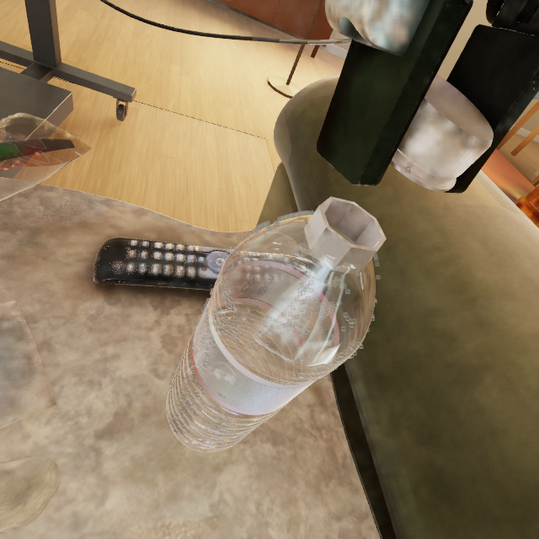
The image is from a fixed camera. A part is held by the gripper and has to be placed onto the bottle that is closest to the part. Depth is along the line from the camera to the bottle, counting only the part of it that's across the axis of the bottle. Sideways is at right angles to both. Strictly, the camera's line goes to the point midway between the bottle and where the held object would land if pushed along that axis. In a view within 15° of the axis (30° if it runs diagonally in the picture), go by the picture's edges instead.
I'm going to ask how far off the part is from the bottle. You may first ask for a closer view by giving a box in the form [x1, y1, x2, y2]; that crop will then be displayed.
[290, 60, 520, 290]
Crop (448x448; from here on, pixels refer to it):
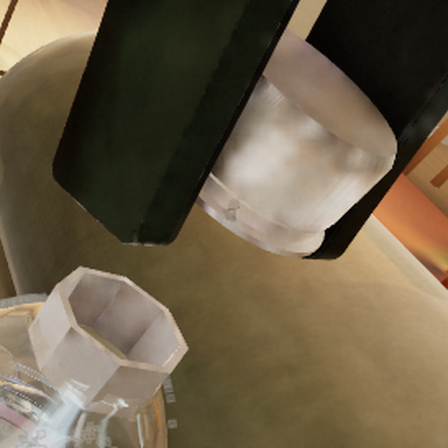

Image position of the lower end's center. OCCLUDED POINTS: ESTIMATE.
(231, 174)

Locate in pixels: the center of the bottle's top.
(122, 317)

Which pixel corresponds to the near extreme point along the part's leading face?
(201, 212)

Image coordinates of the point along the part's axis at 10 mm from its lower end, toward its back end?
(291, 111)

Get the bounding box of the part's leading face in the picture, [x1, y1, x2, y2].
[140, 98, 318, 258]

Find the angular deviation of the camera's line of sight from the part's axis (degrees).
70

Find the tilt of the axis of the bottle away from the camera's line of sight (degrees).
60

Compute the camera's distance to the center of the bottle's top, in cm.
11.0 cm

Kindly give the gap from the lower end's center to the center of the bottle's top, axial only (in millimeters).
27.1

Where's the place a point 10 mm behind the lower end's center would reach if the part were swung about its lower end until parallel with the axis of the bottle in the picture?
(284, 105)

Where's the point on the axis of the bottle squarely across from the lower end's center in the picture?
(231, 175)

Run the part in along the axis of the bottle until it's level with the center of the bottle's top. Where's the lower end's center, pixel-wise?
(124, 315)

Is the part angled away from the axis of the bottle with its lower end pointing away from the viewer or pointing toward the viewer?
away

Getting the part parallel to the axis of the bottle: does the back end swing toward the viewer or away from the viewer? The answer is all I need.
away

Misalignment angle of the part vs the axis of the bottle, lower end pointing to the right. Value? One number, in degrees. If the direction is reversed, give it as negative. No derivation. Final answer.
-7

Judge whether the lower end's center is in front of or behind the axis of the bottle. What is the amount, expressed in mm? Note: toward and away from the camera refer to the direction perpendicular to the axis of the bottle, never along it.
0.7 mm behind
